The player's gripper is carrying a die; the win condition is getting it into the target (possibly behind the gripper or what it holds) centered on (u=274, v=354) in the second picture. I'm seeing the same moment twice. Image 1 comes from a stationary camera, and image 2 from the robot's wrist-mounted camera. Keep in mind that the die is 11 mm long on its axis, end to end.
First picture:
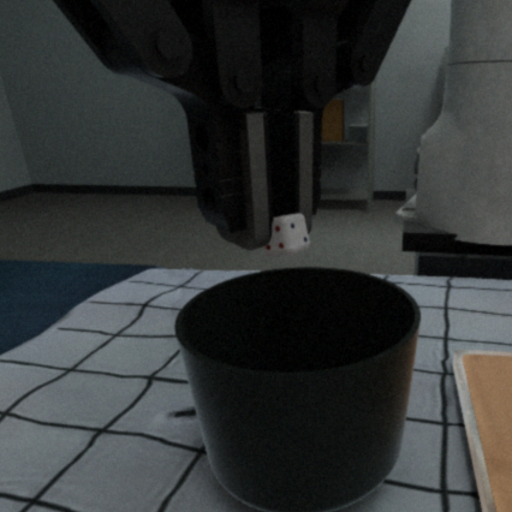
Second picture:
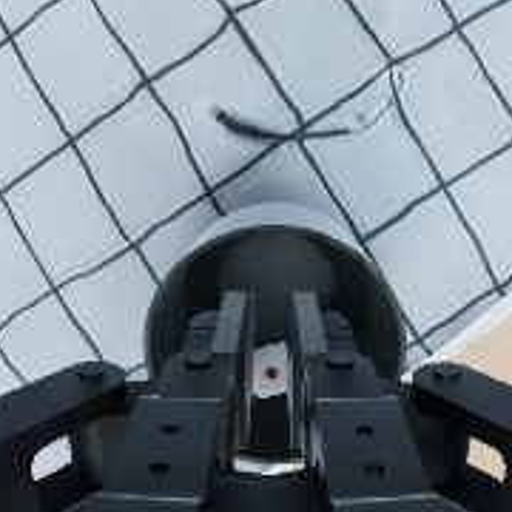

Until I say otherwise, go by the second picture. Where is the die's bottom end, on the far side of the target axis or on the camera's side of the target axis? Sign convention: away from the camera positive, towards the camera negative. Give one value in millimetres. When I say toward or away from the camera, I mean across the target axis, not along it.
-4.3

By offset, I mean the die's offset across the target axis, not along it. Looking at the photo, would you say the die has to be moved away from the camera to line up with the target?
Yes

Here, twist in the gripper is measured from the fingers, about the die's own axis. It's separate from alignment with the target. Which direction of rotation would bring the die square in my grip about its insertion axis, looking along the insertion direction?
Clockwise

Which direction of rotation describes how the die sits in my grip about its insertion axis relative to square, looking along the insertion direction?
Counterclockwise

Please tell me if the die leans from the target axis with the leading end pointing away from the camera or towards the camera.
Away

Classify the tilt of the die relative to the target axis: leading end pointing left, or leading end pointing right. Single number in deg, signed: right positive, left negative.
0

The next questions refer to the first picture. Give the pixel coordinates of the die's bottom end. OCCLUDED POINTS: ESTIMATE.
x=288, y=253

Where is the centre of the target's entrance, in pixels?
x=300, y=308

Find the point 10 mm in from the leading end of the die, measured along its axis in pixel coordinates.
x=281, y=220

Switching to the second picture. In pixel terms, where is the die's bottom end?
x=272, y=365

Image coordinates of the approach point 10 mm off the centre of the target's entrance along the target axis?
x=274, y=368

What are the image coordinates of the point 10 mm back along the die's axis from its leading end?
x=271, y=372

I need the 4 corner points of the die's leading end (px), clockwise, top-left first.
x=245, y=351, x=286, y=339, x=299, y=379, x=257, y=391

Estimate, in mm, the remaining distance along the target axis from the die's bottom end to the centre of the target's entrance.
17.6 mm

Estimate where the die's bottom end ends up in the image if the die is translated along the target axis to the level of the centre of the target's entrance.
x=273, y=340

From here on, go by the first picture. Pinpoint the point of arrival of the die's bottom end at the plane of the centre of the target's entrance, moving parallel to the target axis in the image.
x=291, y=305

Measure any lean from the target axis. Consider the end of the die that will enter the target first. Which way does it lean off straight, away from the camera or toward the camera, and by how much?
Toward the camera, 12°
